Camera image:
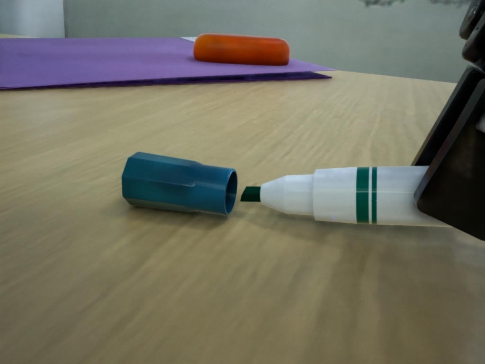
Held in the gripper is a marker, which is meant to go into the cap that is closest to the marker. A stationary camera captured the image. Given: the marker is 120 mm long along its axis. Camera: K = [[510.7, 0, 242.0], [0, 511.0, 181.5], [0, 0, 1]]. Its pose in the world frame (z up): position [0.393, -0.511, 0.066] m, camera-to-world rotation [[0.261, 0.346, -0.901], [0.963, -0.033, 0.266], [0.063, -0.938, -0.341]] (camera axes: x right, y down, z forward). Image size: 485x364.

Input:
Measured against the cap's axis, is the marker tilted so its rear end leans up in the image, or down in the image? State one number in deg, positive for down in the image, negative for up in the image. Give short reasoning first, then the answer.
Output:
Leading end at (239, 195)
50 mm back along its center line: (402, 197)
If it were straight, that would be at (400, 218)
The difference has a component of 21.3 px up in the image
At about 3.36 px/mm, that's 21.3 / 3.36 = 6.3 mm
Its rear end leans asin(6.3 / 50) = 7° that way, so its leading end points down in the image
Answer: -7
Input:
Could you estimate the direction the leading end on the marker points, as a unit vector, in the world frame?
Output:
[-0.49, -0.86, -0.15]
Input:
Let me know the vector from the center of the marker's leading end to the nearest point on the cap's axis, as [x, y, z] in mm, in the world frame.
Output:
[6.2, -3.7, 3.6]
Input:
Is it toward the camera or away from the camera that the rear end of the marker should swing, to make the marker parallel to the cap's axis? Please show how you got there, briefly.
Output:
If it were straight, the marker would be seen about 77° from end-on
It's seen about 74° from end-on
Its rear end leans 77 - 74 = 3° toward the camera, so its leading end points away from the camera
Answer: away
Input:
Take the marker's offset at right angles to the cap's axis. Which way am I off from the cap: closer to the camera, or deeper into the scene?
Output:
Deeper into the scene.
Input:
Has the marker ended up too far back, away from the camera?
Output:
Yes
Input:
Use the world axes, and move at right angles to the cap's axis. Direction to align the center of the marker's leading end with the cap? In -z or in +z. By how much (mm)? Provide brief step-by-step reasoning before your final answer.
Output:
Move down in the image ≈ -0.7 mm, along [0.33, -0.18, -0.93]
Move away from the camera ≈ -8.0 mm, along [-0.80, 0.47, -0.37]
z: -0.7 × -0.93 + -8.0 × -0.37 = 3.6 mm
Answer: 3.6 mm +z
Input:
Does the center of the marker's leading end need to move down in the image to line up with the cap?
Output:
no
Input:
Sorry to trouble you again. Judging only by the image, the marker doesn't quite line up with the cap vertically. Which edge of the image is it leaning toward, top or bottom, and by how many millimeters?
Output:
Bottom, 0.7 mm
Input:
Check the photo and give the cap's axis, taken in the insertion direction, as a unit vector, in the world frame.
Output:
[-0.50, -0.86, -0.01]
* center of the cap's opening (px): (231, 192)
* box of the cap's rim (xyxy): [225, 171, 237, 213]
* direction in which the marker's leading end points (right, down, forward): [-0.96, 0.00, 0.26]
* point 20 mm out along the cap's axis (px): (295, 201)
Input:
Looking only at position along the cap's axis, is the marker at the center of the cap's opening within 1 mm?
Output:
yes
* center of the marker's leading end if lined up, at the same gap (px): (234, 192)
